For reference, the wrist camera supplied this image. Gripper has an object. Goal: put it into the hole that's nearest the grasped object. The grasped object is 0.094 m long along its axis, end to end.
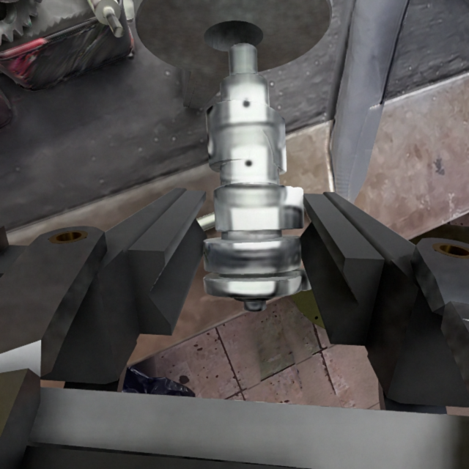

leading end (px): (242, 50)
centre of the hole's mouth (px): (233, 37)
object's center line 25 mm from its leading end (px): (245, 123)
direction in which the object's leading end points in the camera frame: [-0.04, -1.00, -0.07]
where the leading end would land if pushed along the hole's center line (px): (242, 45)
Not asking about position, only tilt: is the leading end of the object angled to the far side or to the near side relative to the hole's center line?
far side
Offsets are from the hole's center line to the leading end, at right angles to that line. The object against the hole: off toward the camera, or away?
away
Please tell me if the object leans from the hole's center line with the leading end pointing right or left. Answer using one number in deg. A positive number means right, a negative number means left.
0
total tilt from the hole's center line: 4°
